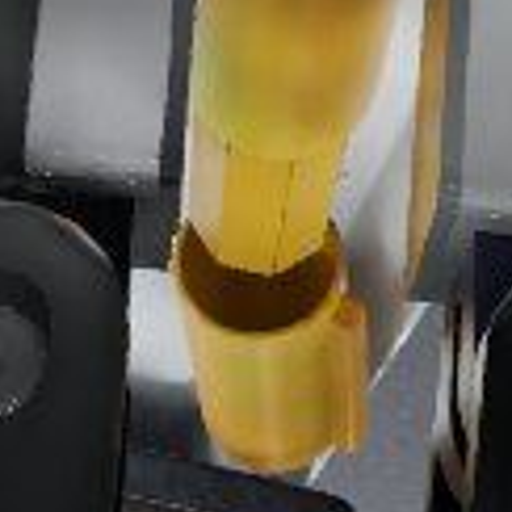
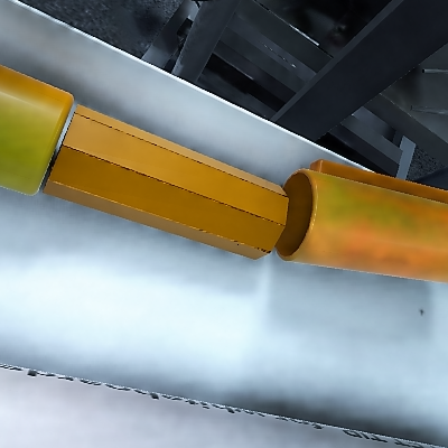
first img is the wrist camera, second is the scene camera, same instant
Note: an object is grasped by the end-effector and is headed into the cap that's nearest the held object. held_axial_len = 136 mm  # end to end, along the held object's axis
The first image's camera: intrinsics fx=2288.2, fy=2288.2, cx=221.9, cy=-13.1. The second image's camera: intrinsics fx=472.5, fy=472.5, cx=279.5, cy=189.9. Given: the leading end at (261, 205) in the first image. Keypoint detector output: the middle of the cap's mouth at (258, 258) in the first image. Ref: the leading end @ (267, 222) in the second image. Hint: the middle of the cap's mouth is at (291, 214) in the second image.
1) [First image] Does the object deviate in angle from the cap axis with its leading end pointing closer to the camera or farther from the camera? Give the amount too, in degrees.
8° farther
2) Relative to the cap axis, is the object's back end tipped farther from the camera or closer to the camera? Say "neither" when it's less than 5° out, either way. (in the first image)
closer
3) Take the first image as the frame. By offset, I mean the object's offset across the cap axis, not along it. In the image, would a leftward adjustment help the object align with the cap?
Yes
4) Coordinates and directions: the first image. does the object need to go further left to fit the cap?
yes
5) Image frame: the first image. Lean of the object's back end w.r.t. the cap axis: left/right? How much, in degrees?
4° right
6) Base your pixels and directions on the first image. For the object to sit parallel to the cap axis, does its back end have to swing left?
yes
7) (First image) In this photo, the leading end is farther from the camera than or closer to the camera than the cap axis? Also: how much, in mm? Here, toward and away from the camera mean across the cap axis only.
4.2 mm farther
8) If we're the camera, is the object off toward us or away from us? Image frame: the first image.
away from us
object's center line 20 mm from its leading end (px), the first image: (271, 134)
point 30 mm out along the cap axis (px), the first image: (245, 110)
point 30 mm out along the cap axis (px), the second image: (112, 177)
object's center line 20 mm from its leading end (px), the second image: (161, 184)
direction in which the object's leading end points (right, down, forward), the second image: [0.84, 0.33, 0.43]
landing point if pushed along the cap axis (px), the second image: (280, 225)
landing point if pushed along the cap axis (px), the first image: (261, 217)
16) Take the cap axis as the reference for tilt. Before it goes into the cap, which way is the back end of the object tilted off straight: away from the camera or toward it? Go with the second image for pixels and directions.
The back end is tilted 4° toward the camera.
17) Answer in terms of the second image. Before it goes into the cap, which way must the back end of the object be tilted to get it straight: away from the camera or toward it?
The back end must be tilted 4° away from the camera.
